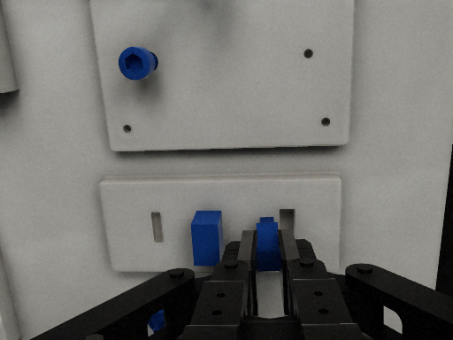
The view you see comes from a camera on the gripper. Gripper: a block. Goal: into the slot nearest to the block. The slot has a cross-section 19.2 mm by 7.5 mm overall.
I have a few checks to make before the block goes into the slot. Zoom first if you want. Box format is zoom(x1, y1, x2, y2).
zoom(210, 190, 310, 290)
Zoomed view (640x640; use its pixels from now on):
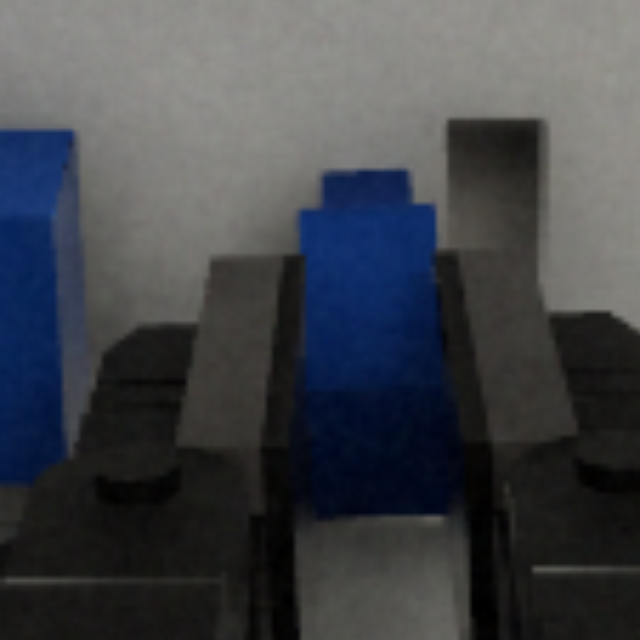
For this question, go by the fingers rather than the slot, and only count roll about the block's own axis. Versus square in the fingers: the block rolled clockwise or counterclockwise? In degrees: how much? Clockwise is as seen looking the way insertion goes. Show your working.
Across its leading end, its midline runs from [327, 283] to [416, 280]
Square in the fingers, that would run from [327, 283] to [416, 280]
So it's rolled about 0°
Answer: 0°
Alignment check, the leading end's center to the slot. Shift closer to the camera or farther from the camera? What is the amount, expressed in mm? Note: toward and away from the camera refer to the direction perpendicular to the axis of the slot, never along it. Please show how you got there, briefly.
Leading end at [371, 281], slot at [498, 239]
Gap along the axis ≈ 0.2 mm
Pushed straight in, it lands at [371, 280]
Its miss has a component of 35.3 px farther from the camera
Scale that way ≈ 12.0 px/mm
Offset = 35.3 / 12.0 = 2.9 mm
Answer: Closer, 2.9 mm
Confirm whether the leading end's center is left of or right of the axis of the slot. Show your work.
Leading end at [371, 281], slot at [498, 239]
Gap along the axis ≈ 0.2 mm
Pushed straight in, it lands at [371, 280]
Its miss has a component of 128.8 px left
Scale that way ≈ 13.28 px/mm
Offset = 128.8 / 13.28 = 9.7 mm
Answer: Left
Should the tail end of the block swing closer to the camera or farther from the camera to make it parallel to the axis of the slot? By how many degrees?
0°
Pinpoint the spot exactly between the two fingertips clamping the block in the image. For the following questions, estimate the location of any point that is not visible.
[377, 422]
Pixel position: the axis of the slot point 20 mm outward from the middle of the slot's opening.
[513, 367]
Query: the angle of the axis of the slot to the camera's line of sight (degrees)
26°
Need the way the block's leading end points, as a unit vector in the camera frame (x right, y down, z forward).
[0.08, -0.29, 0.95]
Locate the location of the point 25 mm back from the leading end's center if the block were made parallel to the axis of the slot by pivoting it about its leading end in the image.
[374, 450]
